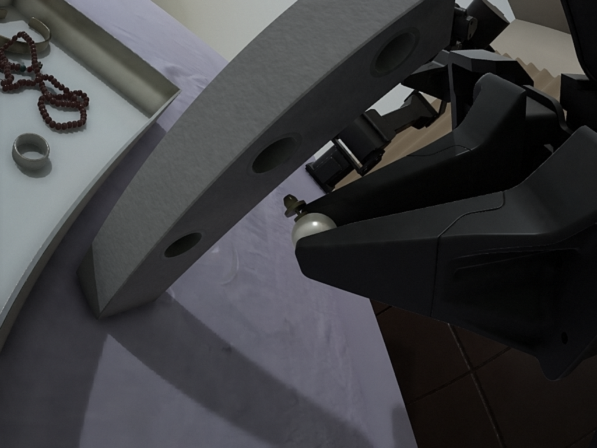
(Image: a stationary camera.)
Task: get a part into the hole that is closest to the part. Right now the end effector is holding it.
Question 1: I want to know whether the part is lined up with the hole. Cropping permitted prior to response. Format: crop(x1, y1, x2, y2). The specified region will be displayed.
crop(220, 110, 360, 250)
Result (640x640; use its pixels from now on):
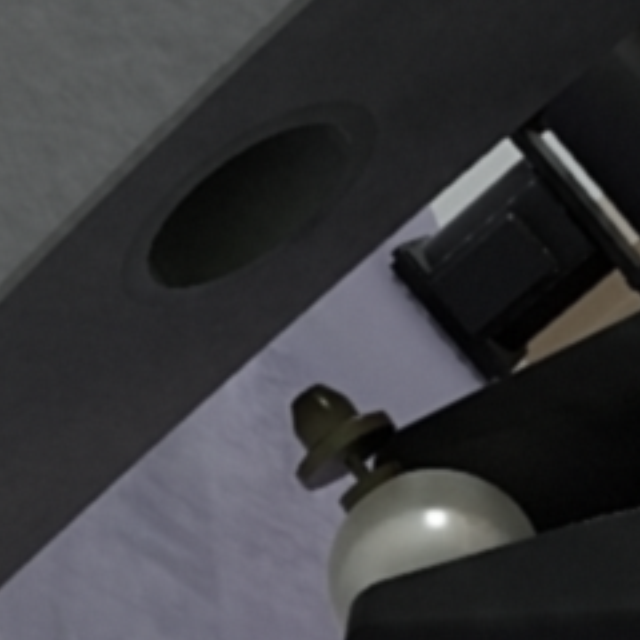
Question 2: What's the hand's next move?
Shift the part 4.1 mm to the right and 2.4 mm toward the viewer. Then guide it straight in.
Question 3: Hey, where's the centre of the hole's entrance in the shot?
(251, 208)
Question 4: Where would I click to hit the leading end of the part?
(305, 392)
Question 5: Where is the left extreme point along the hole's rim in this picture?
(153, 280)
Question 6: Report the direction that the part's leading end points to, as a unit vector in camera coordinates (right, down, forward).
[-0.56, -0.80, 0.19]
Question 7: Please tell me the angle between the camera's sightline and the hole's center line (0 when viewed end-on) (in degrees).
66°
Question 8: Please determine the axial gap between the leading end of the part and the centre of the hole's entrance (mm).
11.0 mm
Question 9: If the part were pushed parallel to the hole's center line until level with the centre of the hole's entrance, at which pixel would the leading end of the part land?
(208, 258)
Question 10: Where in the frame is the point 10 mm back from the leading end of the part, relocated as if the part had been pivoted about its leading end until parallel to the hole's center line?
(398, 523)
